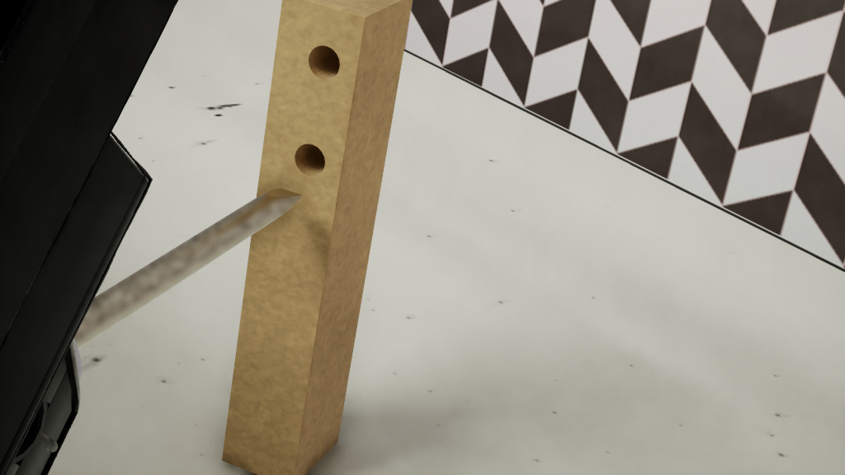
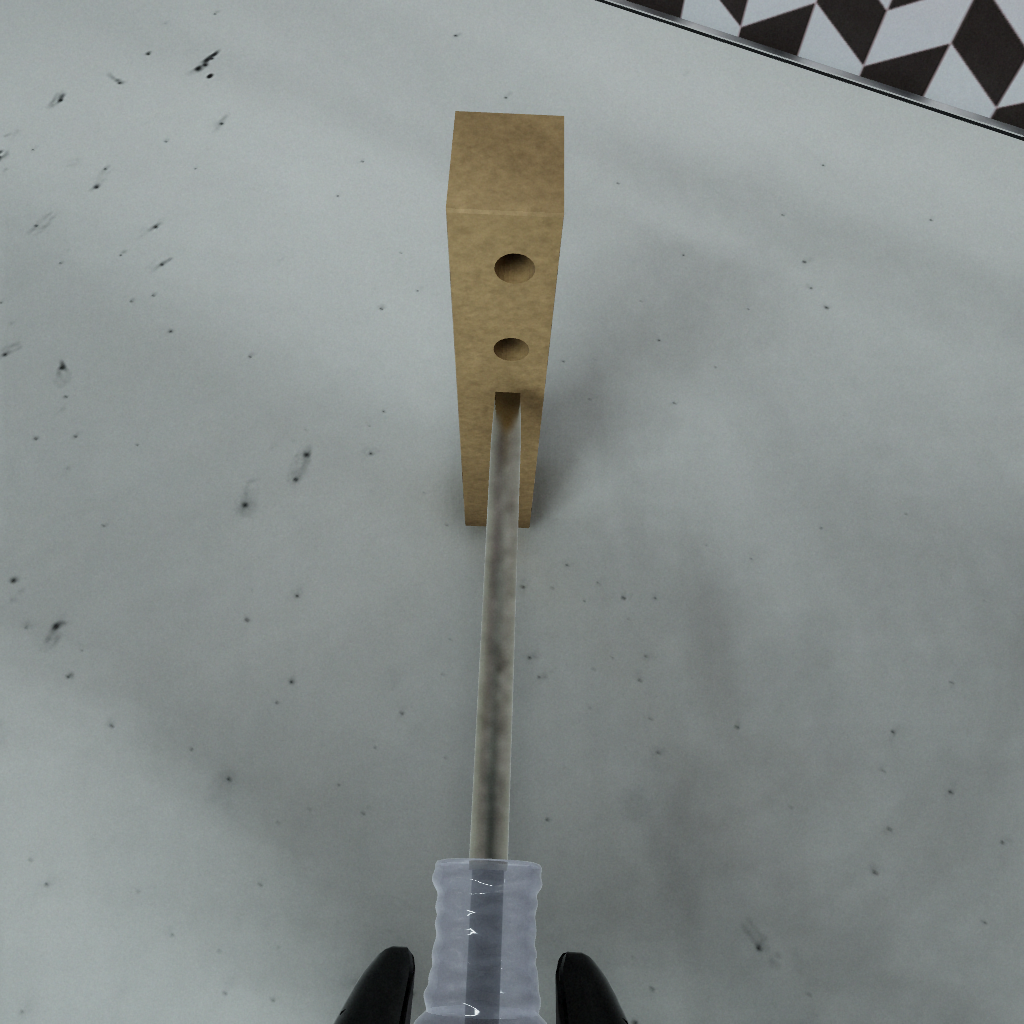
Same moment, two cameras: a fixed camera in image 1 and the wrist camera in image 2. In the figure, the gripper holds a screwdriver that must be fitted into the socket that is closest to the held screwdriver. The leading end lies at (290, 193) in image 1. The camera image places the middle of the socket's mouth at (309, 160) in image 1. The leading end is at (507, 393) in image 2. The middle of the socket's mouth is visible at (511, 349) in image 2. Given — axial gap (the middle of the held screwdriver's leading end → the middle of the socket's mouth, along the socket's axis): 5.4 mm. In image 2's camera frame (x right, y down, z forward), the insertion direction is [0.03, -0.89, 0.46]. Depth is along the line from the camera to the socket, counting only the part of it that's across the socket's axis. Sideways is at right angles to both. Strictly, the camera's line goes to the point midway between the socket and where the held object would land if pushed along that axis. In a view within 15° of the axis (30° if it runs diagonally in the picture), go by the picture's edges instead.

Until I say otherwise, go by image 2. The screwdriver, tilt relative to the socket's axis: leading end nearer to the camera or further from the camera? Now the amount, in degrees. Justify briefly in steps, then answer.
If it were straight, the screwdriver would be seen about 54° from end-on
It's seen about 54° from end-on
Its tail end leans 54 - 54 = 0°
So: 0 degrees
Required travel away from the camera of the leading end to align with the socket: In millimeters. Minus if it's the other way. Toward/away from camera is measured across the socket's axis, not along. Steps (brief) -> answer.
Image 2: leading end at (507, 393), socket at (511, 349)
Image 1: leading end at (290, 193), socket at (309, 160)
Let g be the gap along the axis, d the offset away from image 2's camera, and s the offset to the right in image 2
s ≈ -0.3 mm
In image 2 it looks 7.1 mm out along the axis: 0.78 g + 0.63 d = 7.1
In image 1 it looks 3.1 mm across the axis (down is positive): 0.7 d + 0.71 s = 3.1
Solving: g = 5.3 mm, d = 4.7 mm
So: -4.7
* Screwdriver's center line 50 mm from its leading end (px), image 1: (130, 295)
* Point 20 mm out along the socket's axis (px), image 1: (254, 194)
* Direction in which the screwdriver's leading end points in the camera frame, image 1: [0.38, -0.32, 0.87]
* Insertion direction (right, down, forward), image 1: [0.38, -0.33, 0.87]
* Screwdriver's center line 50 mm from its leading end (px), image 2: (495, 692)
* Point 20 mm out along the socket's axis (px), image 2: (507, 453)
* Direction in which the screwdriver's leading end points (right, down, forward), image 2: [0.03, -0.89, 0.46]
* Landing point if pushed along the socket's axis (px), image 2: (508, 367)
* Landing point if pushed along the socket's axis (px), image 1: (304, 183)
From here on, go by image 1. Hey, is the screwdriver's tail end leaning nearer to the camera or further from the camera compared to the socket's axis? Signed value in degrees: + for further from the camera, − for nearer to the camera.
0
